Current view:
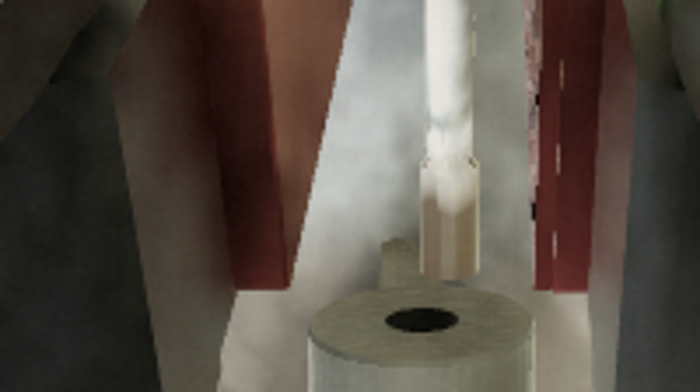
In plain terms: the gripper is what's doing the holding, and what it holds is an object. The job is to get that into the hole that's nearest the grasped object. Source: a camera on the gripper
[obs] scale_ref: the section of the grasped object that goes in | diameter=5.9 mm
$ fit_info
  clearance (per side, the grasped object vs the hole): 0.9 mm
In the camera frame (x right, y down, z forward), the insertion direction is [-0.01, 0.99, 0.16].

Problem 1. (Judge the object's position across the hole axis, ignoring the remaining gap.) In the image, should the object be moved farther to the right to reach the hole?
No
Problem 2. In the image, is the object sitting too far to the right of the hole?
Yes
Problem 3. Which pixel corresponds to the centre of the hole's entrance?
(422, 319)
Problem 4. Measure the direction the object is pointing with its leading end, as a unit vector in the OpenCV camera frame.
[-0.01, 0.99, 0.17]
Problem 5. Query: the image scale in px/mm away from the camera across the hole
3.3
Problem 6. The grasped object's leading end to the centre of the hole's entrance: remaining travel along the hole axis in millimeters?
5.9 mm
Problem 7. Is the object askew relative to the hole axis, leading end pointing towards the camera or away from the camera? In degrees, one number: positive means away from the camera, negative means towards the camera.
1
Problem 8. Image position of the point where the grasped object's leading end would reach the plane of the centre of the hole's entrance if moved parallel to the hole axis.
(449, 326)
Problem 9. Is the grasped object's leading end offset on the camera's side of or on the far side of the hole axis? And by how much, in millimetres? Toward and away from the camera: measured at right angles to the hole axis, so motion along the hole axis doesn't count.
2.1 mm to the camera's side
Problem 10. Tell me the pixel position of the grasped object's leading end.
(449, 270)
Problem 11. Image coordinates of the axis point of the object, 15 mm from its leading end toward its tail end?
(449, 126)
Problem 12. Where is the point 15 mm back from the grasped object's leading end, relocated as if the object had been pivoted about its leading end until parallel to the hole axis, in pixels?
(449, 125)
